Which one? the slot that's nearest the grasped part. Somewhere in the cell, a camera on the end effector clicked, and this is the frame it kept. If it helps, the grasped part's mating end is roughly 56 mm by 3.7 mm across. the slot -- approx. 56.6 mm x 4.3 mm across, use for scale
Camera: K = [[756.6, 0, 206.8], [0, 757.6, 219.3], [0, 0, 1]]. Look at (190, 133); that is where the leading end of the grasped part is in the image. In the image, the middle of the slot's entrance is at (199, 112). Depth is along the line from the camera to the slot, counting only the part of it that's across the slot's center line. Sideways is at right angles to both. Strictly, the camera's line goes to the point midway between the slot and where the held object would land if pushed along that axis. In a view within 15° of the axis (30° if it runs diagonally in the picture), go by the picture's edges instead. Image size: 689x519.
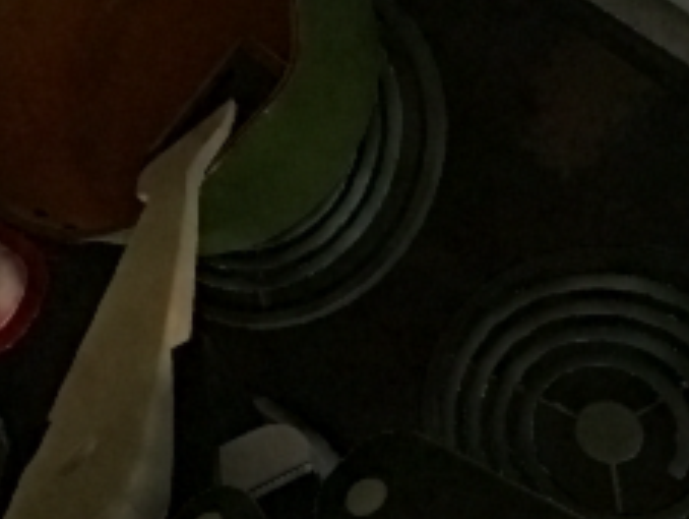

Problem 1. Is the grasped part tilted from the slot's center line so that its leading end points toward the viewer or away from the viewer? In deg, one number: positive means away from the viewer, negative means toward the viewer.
10
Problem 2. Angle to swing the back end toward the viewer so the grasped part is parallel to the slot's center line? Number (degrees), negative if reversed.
-10
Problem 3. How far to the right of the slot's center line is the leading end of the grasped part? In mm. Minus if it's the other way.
-0.3
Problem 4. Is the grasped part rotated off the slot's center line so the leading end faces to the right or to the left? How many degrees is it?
Left, 1°
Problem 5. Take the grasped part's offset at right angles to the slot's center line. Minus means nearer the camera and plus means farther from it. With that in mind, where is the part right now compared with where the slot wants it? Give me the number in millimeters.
+4.6 mm
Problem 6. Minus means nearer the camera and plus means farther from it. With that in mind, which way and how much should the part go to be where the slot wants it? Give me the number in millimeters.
-4.6 mm
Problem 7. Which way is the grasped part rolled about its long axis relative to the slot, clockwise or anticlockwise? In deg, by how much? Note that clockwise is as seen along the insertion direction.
Clockwise, 13°
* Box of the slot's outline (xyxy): [163, 68, 236, 154]
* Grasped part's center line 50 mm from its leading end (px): (184, 153)
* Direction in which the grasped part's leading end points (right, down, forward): [0.03, -0.28, 0.96]
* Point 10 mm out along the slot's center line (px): (196, 118)
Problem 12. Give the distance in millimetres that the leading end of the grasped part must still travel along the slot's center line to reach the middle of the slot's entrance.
Unclear from this far: about 9 to 50 mm. A closer look would help.
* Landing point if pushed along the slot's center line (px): (195, 120)
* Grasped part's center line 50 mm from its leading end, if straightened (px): (175, 170)
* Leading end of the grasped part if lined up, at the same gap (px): (194, 125)
